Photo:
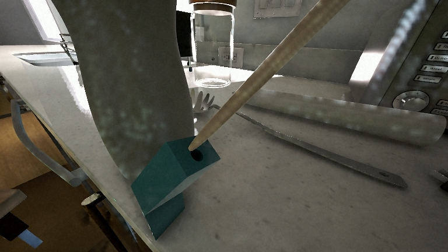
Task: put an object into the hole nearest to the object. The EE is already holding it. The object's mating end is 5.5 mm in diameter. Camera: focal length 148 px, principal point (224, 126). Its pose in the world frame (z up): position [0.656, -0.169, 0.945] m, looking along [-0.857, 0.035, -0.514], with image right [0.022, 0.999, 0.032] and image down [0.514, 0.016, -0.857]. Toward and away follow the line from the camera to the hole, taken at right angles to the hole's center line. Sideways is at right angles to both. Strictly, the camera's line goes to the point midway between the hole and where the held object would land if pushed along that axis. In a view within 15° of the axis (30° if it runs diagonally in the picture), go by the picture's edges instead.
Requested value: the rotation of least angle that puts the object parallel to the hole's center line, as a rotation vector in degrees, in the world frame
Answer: [0, 0, 0]
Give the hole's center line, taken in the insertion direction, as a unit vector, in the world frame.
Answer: [-0.07, -0.61, -0.79]
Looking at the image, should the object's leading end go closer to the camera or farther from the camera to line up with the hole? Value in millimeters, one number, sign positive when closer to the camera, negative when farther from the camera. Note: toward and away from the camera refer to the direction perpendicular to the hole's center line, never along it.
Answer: -9.1
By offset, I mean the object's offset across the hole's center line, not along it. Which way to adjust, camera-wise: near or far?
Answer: Far.
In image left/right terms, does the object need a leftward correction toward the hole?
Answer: No
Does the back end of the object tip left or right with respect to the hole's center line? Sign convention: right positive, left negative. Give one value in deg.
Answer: 0.2
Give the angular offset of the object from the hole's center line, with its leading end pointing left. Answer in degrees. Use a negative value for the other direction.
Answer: 0.2
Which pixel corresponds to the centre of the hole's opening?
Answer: (196, 154)
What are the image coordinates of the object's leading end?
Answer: (189, 149)
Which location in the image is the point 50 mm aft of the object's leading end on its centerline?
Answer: (274, 61)
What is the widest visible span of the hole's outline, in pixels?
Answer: 15 px
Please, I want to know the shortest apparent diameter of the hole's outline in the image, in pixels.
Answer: 10 px
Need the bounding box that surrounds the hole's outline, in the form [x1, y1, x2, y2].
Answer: [190, 148, 203, 161]
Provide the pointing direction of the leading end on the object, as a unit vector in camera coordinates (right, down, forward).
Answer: [-0.65, 0.63, 0.43]
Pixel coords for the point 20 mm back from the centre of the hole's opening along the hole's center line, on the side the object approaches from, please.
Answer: (220, 132)
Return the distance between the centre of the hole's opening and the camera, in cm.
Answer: 8.3 cm
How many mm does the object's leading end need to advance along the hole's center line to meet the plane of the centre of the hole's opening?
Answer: 7.2 mm
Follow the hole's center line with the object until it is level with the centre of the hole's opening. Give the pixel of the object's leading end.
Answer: (182, 157)
